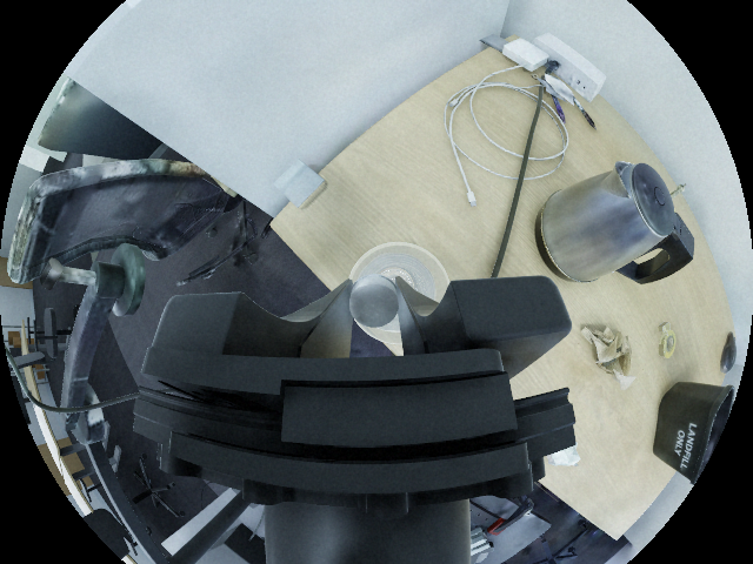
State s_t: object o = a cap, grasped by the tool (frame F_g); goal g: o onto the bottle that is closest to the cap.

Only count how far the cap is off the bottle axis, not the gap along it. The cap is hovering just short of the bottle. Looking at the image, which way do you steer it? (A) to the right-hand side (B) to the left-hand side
A
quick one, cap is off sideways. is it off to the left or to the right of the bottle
to the left
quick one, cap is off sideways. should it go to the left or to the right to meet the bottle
to the right
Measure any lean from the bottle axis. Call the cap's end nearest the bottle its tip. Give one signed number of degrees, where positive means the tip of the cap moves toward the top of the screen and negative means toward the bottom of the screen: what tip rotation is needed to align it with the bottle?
-25
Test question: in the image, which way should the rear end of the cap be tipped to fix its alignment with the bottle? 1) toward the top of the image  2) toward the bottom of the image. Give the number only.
1
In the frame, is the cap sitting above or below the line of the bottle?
Below
